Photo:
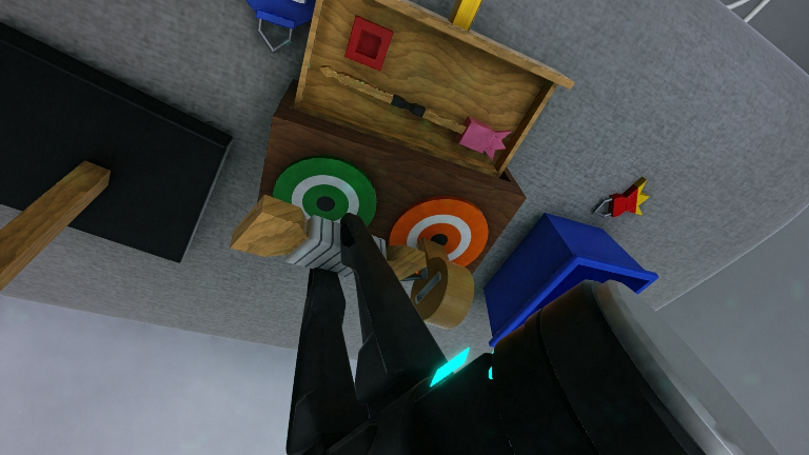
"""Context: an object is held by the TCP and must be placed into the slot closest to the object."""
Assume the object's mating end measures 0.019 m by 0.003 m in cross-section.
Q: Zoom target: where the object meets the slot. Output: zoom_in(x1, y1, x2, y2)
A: zoom_in(290, 140, 470, 320)
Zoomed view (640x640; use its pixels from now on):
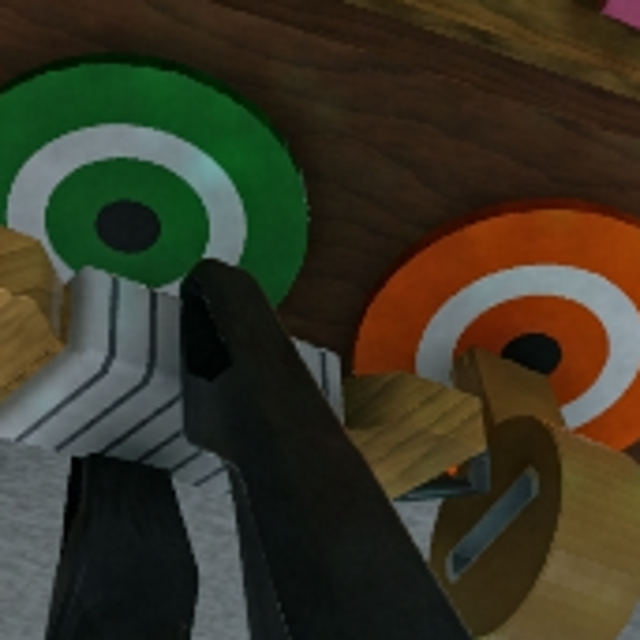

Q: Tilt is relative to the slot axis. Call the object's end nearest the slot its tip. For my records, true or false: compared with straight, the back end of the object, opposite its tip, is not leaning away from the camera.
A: True

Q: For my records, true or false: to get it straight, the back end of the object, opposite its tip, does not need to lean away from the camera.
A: False

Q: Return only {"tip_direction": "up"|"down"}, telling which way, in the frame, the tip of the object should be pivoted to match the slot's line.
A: {"tip_direction": "down"}

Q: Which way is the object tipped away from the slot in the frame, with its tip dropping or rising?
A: rising

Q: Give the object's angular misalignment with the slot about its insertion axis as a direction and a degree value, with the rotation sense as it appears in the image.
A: clockwise 16 deg

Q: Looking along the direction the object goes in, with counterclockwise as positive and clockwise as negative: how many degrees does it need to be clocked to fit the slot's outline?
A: 16°

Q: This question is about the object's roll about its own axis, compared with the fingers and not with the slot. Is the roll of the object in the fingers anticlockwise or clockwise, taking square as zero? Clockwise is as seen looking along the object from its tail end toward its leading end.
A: Clockwise

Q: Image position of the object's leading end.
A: [487, 486]

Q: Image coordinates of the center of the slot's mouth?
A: [490, 525]

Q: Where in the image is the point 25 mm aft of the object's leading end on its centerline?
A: [360, 448]

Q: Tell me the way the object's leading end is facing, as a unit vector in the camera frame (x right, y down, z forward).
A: [0.74, 0.30, 0.60]

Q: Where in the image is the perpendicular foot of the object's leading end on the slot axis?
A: [478, 520]

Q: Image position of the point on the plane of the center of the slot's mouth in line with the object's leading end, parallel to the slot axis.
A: [499, 491]
